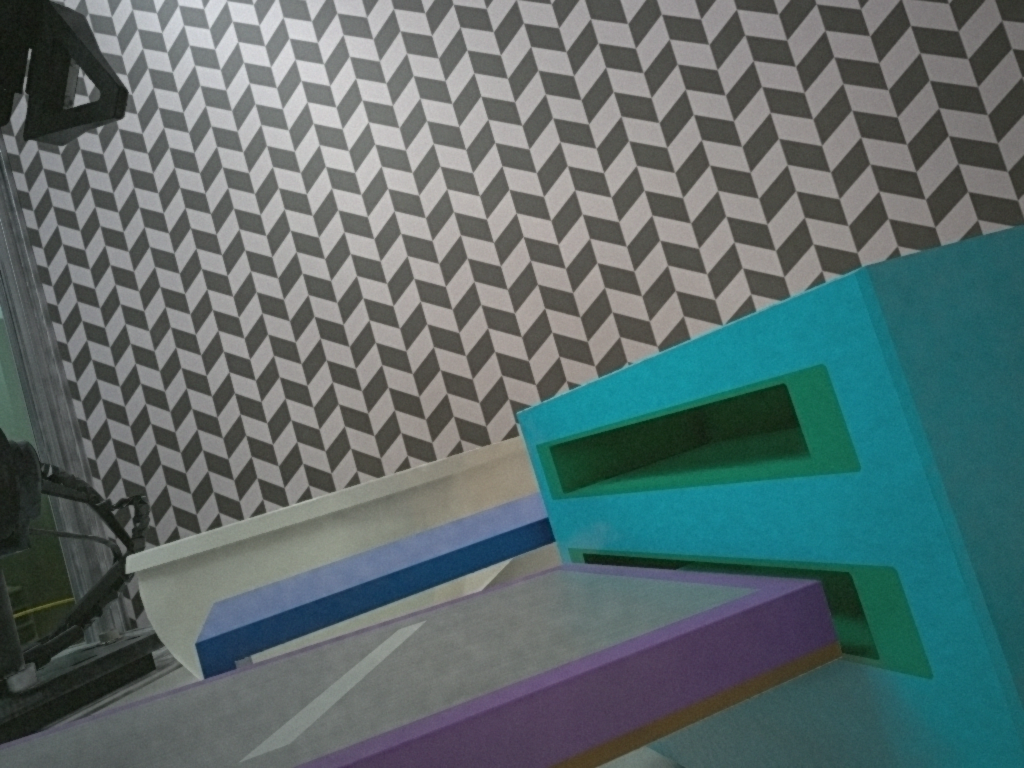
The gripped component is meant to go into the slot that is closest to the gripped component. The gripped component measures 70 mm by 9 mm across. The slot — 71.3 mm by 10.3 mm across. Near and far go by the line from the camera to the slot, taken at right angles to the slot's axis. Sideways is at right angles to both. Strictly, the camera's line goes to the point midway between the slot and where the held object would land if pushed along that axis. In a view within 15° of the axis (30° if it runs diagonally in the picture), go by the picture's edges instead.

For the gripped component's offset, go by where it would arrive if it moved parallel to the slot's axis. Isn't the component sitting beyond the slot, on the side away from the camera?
Yes

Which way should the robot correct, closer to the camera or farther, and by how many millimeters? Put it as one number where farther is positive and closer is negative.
-2 mm

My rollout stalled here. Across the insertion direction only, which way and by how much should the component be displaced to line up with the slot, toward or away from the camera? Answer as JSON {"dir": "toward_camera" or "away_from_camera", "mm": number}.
{"dir": "toward_camera", "mm": 2}

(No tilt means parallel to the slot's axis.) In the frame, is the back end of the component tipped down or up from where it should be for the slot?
up

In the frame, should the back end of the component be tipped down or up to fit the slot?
down

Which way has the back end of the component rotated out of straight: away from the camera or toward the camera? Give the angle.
Toward the camera, 2°

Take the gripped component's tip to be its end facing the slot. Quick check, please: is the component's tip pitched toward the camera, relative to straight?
No

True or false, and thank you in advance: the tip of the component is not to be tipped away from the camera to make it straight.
True
